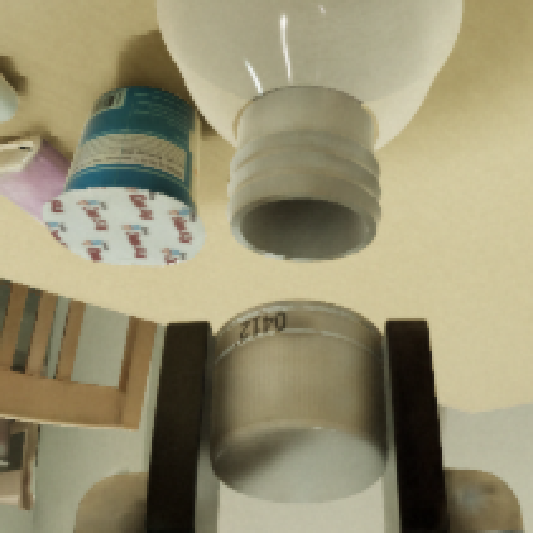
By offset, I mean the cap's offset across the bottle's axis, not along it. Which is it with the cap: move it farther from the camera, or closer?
Move it closer to the camera, 15.6 mm.
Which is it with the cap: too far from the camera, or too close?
Too far from the camera, 15.6 mm.
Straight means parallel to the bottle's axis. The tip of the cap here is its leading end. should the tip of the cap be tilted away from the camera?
no
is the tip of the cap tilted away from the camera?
yes
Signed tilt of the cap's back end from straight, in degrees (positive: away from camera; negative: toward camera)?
-19°
